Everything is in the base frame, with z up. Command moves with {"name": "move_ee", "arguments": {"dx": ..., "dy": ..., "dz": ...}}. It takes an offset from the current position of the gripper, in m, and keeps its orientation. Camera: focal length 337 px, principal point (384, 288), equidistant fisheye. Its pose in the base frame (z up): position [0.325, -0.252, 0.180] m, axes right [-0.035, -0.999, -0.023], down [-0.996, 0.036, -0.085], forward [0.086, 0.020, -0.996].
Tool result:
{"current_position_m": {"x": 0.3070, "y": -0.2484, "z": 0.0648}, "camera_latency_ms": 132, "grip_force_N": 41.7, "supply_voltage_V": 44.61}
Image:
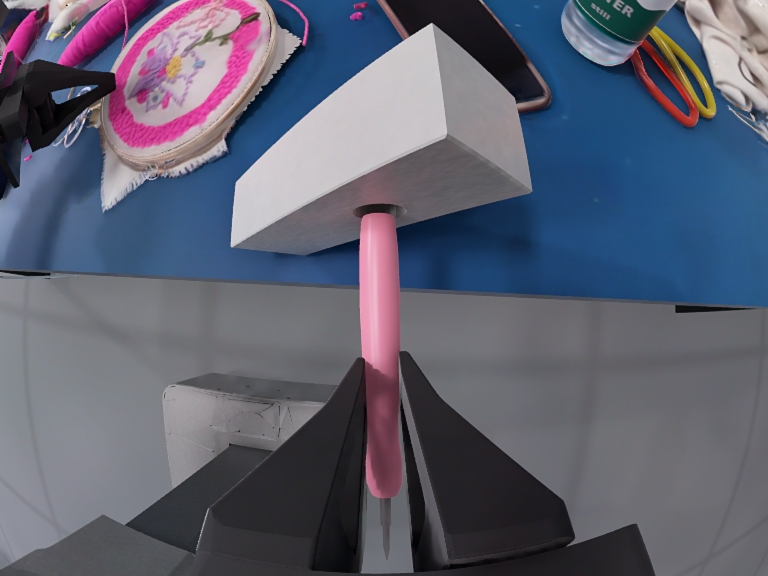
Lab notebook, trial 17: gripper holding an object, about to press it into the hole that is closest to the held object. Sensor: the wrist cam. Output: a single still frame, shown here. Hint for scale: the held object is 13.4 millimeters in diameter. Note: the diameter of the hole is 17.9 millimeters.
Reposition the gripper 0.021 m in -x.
{"name": "move_ee", "arguments": {"dx": -0.0210, "dy": 0.0000, "dz": 0.0000}}
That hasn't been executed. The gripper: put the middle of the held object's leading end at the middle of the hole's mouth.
{"name": "move_ee", "arguments": {"dx": 0.0004, "dy": -0.0007, "dz": 0.0044}}
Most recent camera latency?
132 ms
